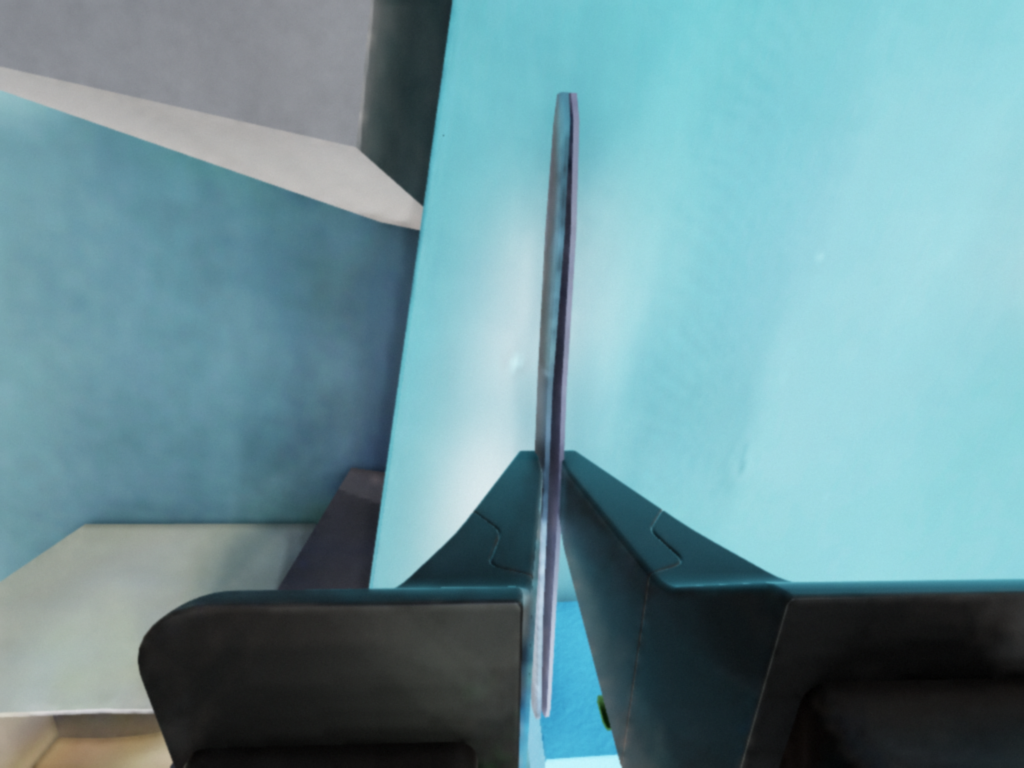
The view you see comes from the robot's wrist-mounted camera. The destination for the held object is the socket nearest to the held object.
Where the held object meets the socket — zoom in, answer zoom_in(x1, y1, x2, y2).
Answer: zoom_in(450, 478, 740, 768)
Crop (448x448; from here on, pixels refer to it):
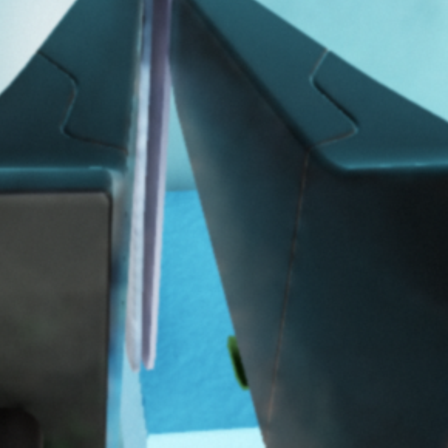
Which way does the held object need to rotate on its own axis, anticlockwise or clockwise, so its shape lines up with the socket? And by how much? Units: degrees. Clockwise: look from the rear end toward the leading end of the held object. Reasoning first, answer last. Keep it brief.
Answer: Across its leading end, its midline runs from x=127, y=360 to x=148, y=355
Matched to the socket, that would run from x=127, y=358 to x=149, y=357
So it's rolled about 9° anticlockwise
Answer: Clockwise, 9 degrees
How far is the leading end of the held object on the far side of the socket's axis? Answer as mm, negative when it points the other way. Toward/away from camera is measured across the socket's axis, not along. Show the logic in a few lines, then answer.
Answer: Leading end at x=138, y=357, socket at x=251, y=361
Gap along the axis ≈ 6.2 mm
Pushed straight in, it lands at x=137, y=383
Its miss has a component of 44.0 px nearer to the camera
Scale that way ≈ 5.02 px/mm
Offset = 44.0 / 5.02 = 8.8 mm
Answer: -8.8
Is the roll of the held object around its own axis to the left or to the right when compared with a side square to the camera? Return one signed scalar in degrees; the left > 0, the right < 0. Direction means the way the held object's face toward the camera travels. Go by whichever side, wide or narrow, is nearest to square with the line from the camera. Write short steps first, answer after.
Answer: Across its leading end, its midline runs from x=127, y=360 to x=148, y=355
Square to the camera, that would run from x=127, y=356 to x=149, y=358
So it's rolled about 19° to the right
Answer: -19
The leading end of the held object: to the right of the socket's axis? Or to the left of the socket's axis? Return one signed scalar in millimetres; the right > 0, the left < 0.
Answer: -21.1
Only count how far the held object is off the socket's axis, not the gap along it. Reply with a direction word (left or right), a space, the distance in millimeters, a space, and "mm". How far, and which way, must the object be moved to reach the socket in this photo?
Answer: right 21.1 mm
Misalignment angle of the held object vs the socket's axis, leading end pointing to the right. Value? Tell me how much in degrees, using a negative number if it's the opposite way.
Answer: -1
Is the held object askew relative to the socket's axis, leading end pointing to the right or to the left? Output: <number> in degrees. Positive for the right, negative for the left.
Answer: -1
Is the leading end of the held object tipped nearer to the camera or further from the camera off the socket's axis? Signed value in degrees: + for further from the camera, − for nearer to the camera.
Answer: 4
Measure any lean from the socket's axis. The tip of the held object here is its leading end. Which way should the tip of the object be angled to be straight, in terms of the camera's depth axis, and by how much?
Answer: Toward the camera, 4°
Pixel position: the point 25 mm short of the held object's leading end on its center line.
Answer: x=142, y=256
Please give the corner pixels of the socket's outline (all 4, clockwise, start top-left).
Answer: x=227, y=339, x=262, y=337, x=277, y=384, x=240, y=386
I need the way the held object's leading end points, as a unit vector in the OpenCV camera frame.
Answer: [-0.01, 0.94, 0.33]
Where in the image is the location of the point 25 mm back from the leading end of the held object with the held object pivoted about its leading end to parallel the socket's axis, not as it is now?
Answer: x=142, y=247
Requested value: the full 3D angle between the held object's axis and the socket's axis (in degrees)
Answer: 4 degrees
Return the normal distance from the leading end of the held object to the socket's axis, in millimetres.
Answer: 22.9 mm
